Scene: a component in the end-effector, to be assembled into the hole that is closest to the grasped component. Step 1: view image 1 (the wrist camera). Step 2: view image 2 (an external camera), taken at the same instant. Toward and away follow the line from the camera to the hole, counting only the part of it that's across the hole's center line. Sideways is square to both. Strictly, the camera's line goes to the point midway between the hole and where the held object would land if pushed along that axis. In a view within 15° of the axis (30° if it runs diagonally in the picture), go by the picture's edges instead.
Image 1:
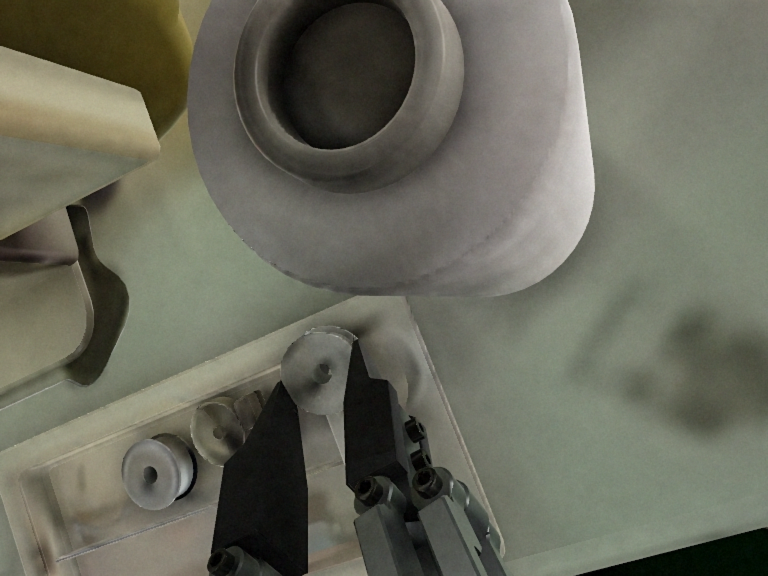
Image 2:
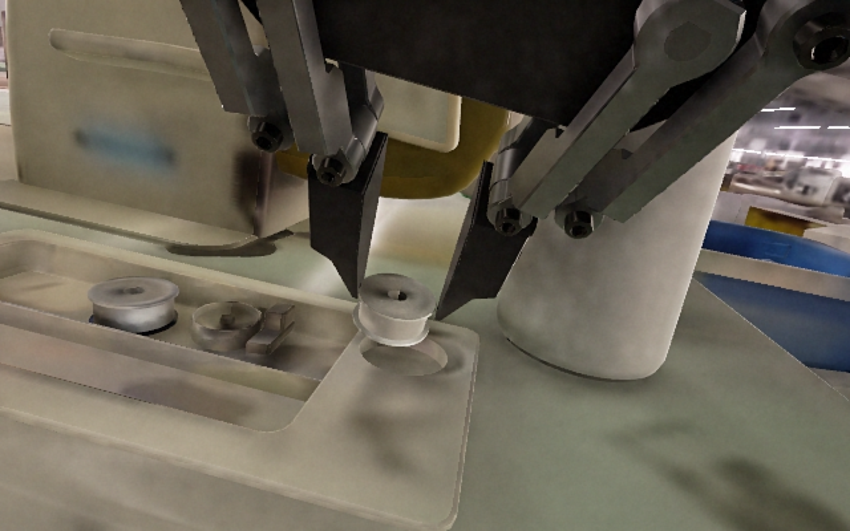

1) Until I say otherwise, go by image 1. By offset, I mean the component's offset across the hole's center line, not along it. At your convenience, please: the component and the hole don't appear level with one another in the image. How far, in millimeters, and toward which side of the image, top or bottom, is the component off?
Toward the top, 11.2 mm

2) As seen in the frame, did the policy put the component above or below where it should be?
Above

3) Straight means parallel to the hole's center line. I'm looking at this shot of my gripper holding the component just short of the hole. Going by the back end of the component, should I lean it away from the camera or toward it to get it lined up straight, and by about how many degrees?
Away from the camera, 6°

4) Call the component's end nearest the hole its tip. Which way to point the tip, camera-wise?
Toward the camera.

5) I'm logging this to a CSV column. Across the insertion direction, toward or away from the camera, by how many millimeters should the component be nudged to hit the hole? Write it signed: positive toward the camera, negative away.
7.2

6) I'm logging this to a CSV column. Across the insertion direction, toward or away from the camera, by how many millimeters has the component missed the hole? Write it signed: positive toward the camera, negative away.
-7.2

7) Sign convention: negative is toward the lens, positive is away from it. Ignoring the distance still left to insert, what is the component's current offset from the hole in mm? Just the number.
7.2

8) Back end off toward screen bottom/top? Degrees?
Toward screen bottom, 11°
